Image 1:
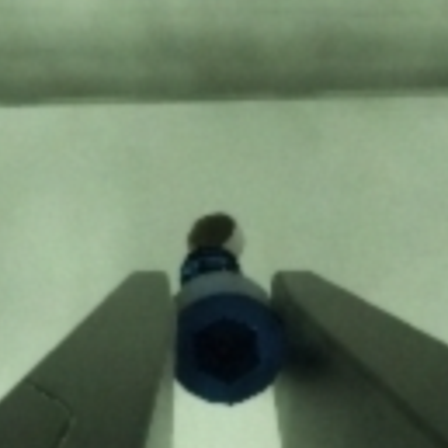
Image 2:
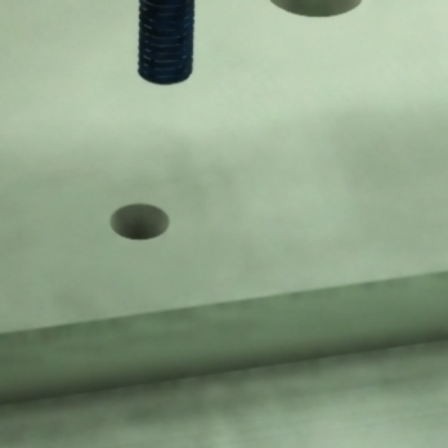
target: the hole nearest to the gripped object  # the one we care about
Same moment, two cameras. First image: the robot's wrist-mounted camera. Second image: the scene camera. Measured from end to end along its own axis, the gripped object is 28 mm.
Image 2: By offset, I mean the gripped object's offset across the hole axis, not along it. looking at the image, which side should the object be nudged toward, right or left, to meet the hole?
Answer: left
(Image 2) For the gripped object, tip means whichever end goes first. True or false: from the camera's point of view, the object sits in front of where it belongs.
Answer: True
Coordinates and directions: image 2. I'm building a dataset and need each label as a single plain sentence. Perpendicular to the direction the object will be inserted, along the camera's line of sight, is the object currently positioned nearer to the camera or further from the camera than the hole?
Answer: It is positioned nearer to the camera.
